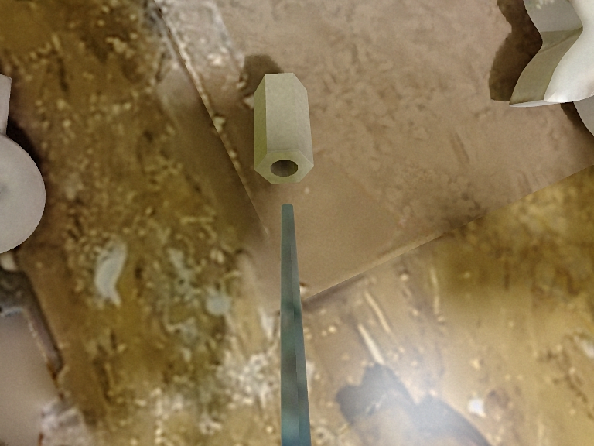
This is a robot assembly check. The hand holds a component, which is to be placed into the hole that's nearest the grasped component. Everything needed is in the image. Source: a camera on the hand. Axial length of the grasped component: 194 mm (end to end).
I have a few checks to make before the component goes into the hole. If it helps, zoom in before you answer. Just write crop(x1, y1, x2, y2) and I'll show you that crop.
crop(170, 130, 370, 330)
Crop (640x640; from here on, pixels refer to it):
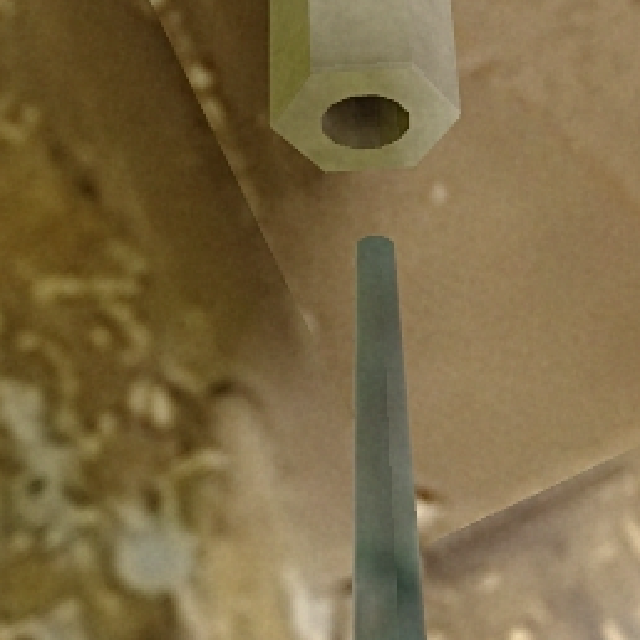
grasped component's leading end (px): (374, 246)
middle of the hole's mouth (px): (365, 122)
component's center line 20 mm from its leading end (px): (383, 457)
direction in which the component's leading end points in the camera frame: [-0.05, -0.85, 0.52]
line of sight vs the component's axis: 56 degrees
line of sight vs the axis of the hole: 53 degrees
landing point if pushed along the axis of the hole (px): (369, 135)
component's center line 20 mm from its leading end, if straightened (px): (385, 461)
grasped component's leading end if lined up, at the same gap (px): (371, 234)

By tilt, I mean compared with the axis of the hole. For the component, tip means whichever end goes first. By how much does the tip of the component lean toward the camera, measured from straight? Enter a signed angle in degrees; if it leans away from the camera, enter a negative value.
-2°

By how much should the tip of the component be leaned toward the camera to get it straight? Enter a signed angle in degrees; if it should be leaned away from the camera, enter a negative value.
2°

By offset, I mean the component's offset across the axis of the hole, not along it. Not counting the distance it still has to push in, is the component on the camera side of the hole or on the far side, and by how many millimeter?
On the far side, 2.0 mm.

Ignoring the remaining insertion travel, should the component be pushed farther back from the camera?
No.

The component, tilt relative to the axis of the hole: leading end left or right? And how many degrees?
0 degrees
